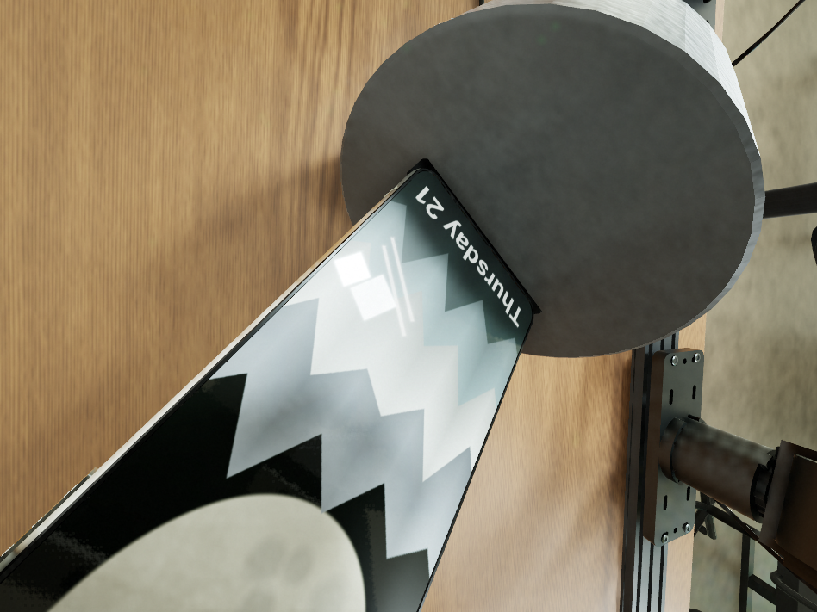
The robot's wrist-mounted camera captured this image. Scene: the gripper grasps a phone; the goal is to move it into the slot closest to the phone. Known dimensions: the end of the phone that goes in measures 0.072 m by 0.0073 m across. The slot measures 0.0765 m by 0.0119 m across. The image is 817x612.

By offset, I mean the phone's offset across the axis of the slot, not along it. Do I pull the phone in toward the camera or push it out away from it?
Push it out away from the camera, 4 mm.
